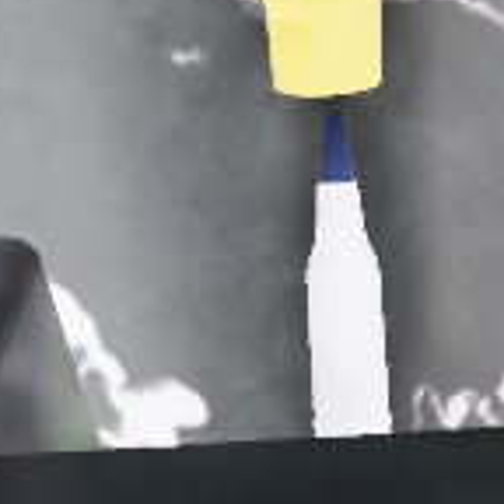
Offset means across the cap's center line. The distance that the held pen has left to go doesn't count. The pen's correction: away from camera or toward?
Toward the camera.

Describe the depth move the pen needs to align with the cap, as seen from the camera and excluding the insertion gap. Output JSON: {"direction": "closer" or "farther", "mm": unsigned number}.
{"direction": "closer", "mm": 4}

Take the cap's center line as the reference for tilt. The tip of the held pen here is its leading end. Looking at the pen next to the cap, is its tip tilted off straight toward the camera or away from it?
Its tip is tilted off away from the camera.
